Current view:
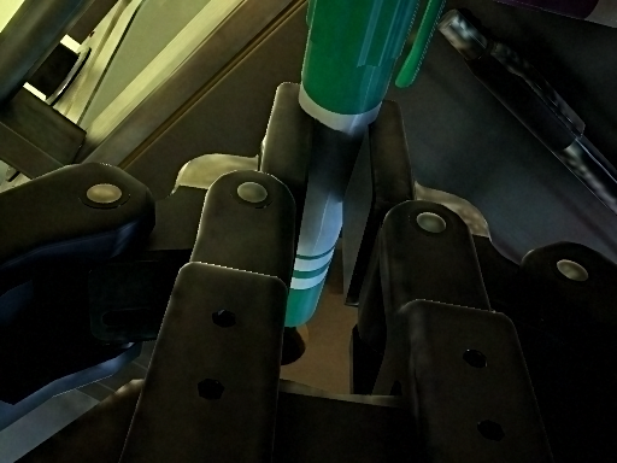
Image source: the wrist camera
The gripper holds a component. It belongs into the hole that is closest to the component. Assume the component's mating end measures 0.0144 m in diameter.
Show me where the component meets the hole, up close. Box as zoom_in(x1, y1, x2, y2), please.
zoom_in(190, 210, 420, 440)
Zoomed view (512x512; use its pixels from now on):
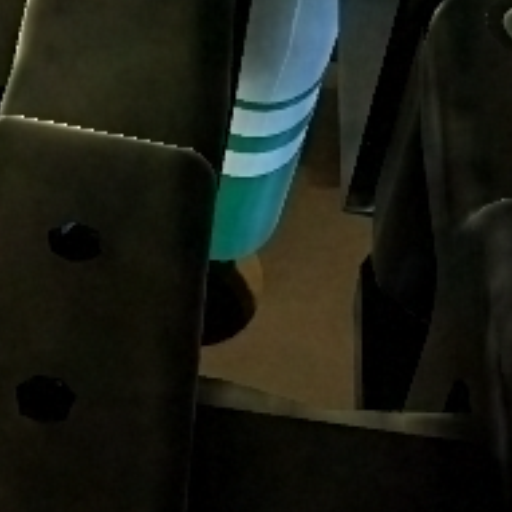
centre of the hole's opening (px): (195, 280)
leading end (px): (218, 206)
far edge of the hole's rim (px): (213, 218)
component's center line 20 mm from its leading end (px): (238, 126)
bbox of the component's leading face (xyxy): [158, 152, 278, 261]
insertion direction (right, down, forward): [-0.13, 0.46, 0.88]
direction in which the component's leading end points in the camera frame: [-0.13, 0.52, 0.85]
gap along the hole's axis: 14.5 mm
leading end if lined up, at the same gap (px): (207, 239)
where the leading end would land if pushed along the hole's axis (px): (206, 248)
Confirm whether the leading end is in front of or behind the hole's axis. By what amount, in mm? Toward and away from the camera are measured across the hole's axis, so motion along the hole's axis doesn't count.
4.5 mm behind
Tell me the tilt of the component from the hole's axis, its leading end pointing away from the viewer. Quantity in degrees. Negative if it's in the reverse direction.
-4
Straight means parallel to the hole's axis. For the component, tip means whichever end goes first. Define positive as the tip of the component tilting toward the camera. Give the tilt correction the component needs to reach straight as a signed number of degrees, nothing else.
-4
